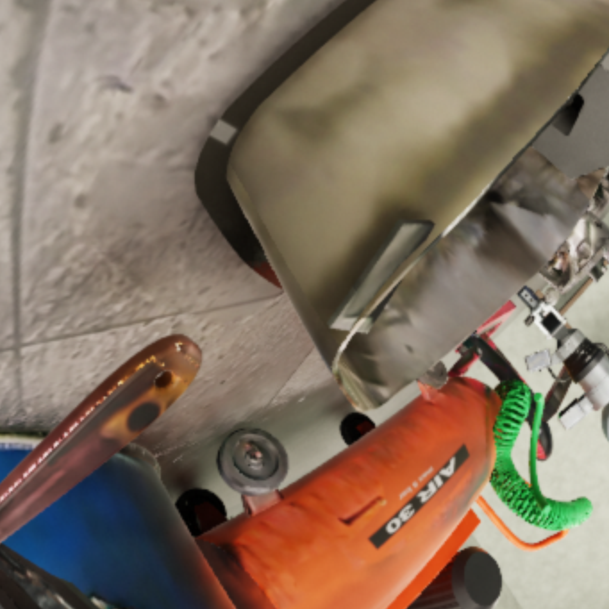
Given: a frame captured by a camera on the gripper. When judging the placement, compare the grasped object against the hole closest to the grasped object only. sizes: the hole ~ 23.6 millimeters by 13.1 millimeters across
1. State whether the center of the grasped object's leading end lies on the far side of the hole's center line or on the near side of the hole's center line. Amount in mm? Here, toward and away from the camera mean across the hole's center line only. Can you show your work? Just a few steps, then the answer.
Leading end at [195, 343], hole at [565, 110]
Gap along the axis ≈ 190.0 mm
Pushed straight in, it lands at [565, 110]
Its miss has a component of 0.3 px to the far side
Scale that way ≈ 1.65 px/mm
Offset = 0.3 / 1.65 = 0.2 mm
=> far side, 0.2 mm
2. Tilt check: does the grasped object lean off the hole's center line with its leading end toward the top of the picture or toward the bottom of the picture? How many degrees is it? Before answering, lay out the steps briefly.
Leading end at [195, 343]
50 mm back along its center line: [59, 463]
If it were straight, that would be at [42, 433]
The difference has a component of 34.3 px toward the bottom of the picture
At about 3.65 px/mm, that's 34.3 / 3.65 = 9.4 mm
Its back end leans asin(9.4 / 50) = 11° that way, so its leading end points toward the top of the picture
=> up, 11 degrees
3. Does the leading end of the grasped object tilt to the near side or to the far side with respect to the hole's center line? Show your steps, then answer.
If it were straight, the grasped object would be seen about 89° from end-on
It's seen about 85° from end-on
Its back end leans 89 - 85 = 4° to the near side, so its leading end points to the far side
=> far side
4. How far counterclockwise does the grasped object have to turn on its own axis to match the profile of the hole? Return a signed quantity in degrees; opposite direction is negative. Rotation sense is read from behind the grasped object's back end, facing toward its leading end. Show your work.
Across its leading end, its midline runs from [188, 334] to [201, 351]
Matched to the hole, that would run from [191, 337] to [198, 348]
So it's rolled about 22° counterclockwise
=> -22
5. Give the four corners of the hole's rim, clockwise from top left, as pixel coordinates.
[562, 82], [585, 99], [568, 138], [547, 121]
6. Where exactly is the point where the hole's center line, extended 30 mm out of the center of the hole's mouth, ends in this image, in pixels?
[537, 129]
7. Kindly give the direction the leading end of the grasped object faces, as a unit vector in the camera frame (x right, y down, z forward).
[0.73, -0.65, 0.20]
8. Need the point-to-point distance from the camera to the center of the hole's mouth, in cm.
22.3 cm
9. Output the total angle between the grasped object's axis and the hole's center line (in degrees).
12 degrees
